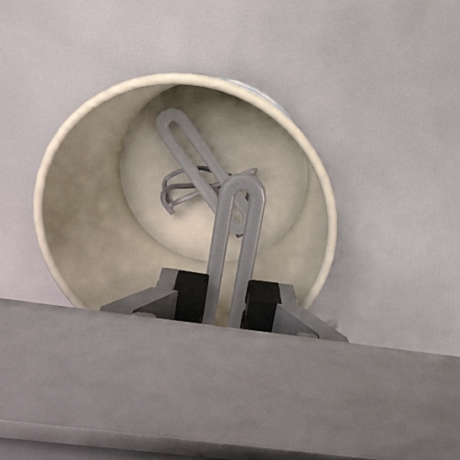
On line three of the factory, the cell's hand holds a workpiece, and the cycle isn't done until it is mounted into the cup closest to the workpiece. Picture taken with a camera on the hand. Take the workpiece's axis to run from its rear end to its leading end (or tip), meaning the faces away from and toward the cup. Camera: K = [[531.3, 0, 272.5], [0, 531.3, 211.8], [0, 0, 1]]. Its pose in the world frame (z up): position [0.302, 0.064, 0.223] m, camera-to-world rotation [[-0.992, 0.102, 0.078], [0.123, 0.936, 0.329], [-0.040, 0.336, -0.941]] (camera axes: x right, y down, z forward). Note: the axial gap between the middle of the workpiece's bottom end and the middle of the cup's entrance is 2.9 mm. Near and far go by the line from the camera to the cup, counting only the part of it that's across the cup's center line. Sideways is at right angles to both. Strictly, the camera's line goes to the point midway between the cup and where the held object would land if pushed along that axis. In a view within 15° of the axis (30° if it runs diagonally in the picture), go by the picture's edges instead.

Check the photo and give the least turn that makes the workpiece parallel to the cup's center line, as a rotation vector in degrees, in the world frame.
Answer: [0, 6, 0]

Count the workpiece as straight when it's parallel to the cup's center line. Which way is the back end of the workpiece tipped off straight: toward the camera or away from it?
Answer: The back end is tipped toward the camera.

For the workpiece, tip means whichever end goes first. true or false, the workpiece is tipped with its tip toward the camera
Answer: false

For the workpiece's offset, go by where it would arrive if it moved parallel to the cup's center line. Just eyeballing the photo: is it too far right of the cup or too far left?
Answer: It's too far right.

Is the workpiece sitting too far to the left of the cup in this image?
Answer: No

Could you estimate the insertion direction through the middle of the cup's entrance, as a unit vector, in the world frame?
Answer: [0.00, 0.00, -1.00]

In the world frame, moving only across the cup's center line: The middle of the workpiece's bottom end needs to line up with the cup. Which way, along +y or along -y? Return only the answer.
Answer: -y

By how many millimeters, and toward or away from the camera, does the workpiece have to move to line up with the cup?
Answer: 3.4 mm toward the camera.

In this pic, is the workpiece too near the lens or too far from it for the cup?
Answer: Too far

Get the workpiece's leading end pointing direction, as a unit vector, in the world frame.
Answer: [0.10, 0.00, -1.00]

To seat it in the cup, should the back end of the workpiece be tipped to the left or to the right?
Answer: left

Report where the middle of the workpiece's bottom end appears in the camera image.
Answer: [230, 263]

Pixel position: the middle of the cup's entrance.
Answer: [183, 231]

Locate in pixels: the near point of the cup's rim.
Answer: [234, 94]

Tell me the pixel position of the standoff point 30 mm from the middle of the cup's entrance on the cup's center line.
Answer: [161, 273]

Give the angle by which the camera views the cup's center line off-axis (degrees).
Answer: 25°

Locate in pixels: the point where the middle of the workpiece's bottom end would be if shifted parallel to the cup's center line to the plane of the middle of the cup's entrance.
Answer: [231, 259]

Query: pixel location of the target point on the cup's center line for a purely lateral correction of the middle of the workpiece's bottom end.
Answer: [181, 234]
